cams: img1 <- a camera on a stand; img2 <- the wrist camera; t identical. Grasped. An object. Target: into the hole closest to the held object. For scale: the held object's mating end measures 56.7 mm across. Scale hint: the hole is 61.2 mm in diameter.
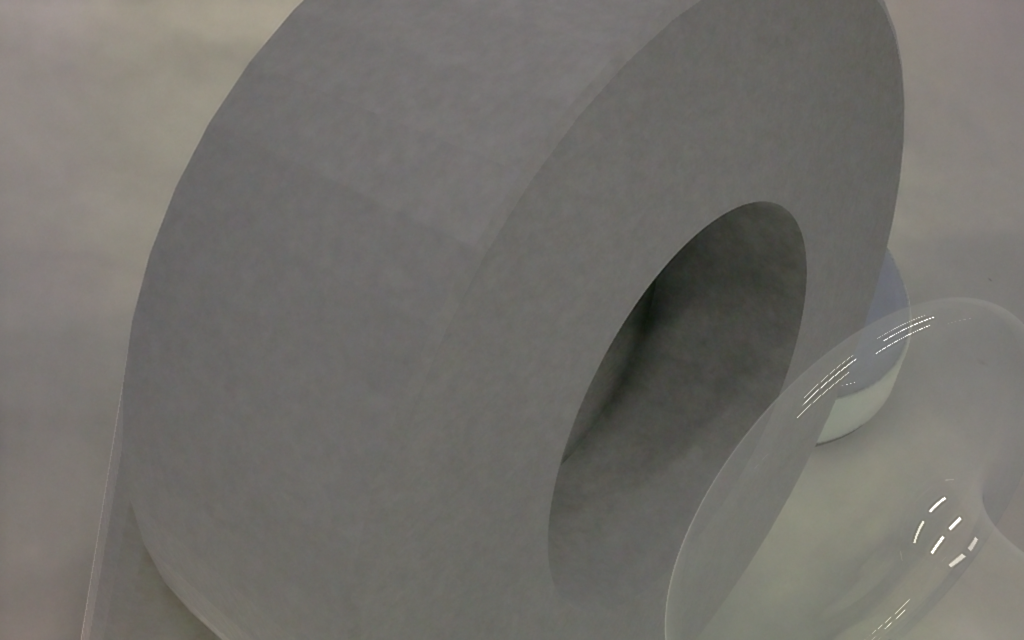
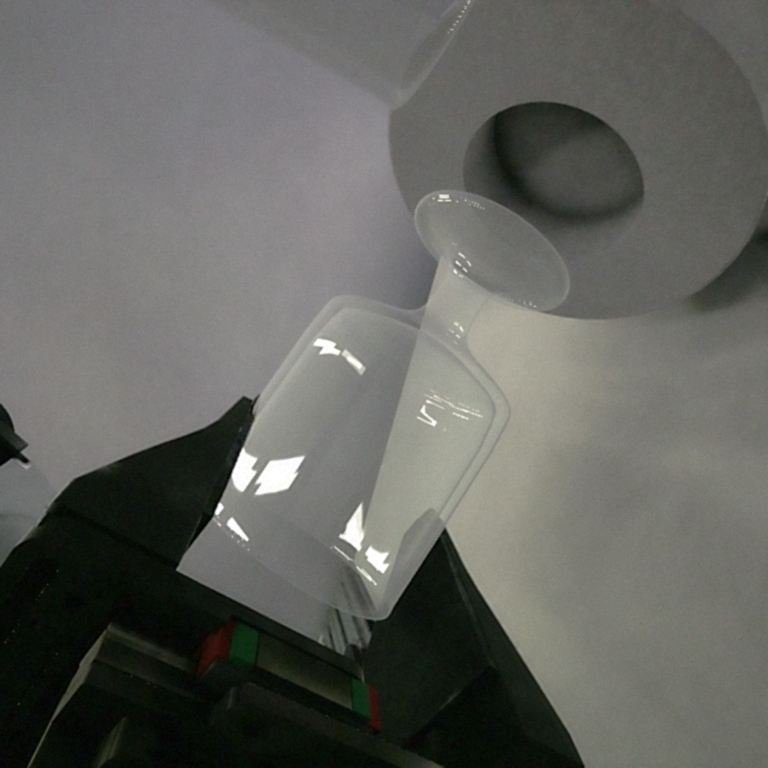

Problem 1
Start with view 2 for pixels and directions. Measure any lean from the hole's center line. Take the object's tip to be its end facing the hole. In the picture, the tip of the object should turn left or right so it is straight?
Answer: left
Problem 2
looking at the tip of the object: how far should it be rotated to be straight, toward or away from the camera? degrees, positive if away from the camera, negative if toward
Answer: +17°
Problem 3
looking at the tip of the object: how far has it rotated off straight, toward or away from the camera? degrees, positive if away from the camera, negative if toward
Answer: -17°
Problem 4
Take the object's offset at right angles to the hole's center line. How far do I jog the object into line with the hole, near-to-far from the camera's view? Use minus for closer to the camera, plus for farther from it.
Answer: -7.4 mm
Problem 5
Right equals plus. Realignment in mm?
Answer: 5.2 mm
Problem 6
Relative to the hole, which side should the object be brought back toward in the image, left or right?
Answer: Right
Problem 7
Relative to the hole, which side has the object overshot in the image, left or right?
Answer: Left
